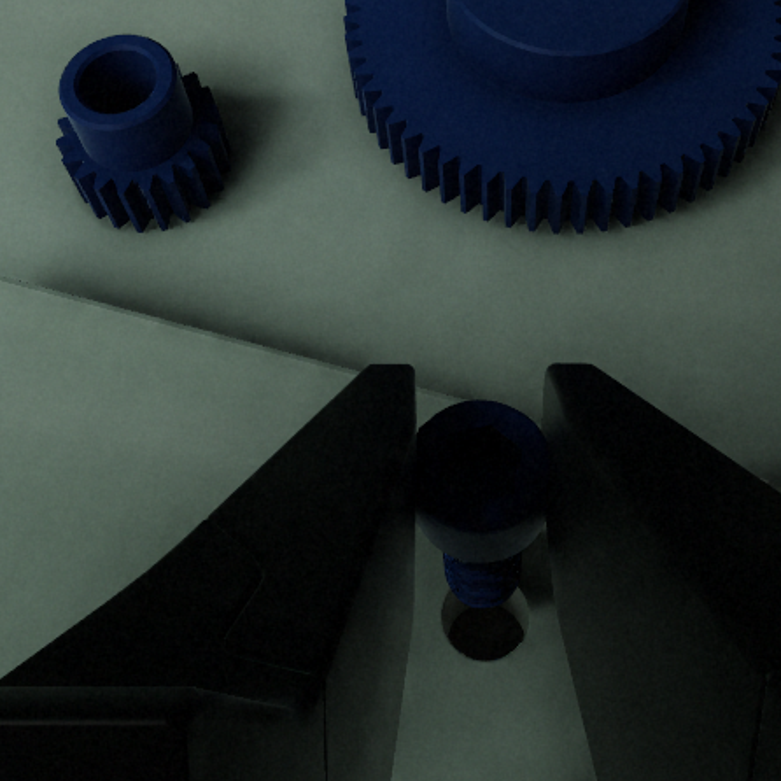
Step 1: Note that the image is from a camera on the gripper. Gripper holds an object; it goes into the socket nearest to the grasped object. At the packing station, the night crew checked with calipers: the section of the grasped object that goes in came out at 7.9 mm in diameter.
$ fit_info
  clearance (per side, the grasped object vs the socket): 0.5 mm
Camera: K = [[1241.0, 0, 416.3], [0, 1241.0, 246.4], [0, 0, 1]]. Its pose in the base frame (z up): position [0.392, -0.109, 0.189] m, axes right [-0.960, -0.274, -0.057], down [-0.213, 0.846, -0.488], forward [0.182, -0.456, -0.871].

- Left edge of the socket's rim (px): (442, 616)
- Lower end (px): (482, 570)
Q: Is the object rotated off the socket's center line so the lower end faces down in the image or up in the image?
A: Down
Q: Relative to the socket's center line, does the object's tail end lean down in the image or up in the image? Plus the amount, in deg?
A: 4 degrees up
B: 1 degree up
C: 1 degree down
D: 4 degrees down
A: A
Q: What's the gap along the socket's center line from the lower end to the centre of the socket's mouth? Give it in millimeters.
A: Hard to tell when looking along the axis: roughly 0 to 11 mm. A side view would settle it.
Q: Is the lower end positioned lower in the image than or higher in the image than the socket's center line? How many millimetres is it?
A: 3.7 mm higher
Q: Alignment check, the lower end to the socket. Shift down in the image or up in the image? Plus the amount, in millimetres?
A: 3.7 mm down
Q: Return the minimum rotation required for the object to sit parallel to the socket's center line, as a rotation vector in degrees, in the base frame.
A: [-4, -1, 0]
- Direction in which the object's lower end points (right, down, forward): [0.05, 0.55, 0.84]
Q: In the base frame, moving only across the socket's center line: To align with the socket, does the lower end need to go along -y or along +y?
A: +y
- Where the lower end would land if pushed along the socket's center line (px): (483, 580)
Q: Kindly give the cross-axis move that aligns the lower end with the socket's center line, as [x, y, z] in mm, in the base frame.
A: [-1.2, 3.5, 0.0]
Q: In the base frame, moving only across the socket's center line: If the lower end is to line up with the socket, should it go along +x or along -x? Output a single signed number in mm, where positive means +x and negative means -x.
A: -1.2
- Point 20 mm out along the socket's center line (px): (483, 565)
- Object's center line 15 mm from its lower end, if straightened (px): (481, 528)
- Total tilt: 4 degrees
